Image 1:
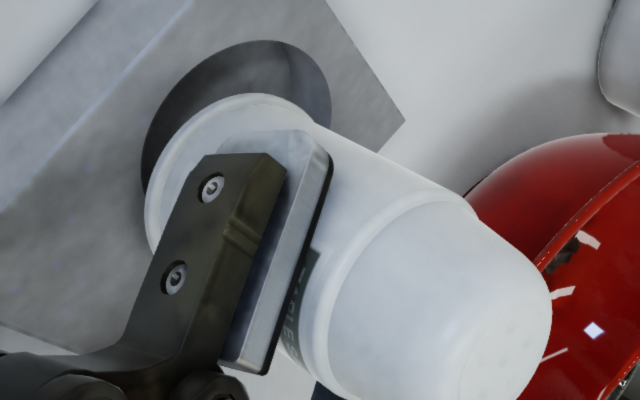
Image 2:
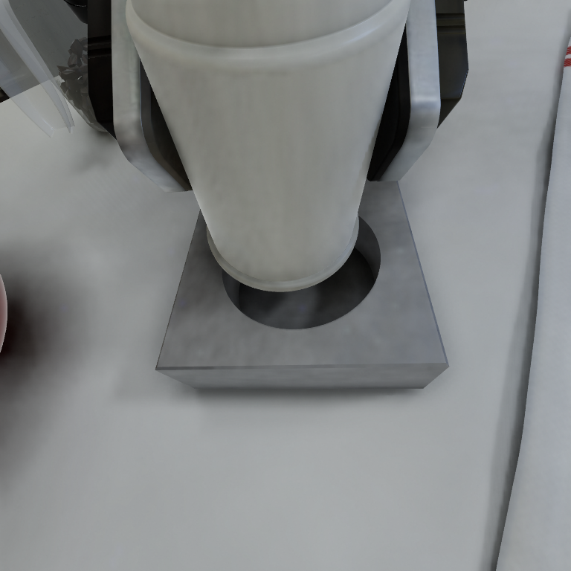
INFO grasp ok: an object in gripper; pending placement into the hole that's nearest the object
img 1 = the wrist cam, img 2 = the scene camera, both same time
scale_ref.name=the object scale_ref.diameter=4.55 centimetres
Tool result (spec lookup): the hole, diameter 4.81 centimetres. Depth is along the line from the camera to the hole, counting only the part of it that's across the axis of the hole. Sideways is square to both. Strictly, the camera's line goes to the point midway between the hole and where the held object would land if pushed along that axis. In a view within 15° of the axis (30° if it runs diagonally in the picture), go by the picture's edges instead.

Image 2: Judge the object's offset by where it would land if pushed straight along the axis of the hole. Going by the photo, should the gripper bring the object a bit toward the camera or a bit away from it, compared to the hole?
A bit toward the camera, 9.1 mm.
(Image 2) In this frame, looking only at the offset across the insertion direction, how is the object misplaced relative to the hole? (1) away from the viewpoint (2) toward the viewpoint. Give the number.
1
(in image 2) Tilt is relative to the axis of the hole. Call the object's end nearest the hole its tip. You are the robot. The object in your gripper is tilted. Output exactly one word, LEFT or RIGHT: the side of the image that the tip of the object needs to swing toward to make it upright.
RIGHT
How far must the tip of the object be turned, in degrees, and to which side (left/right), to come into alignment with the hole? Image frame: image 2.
6 degrees, right
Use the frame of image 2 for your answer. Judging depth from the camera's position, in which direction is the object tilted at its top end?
Toward the camera's position
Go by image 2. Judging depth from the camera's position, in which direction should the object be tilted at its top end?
Away from the camera's position
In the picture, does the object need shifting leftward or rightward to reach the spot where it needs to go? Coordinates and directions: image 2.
It needs shifting rightward.
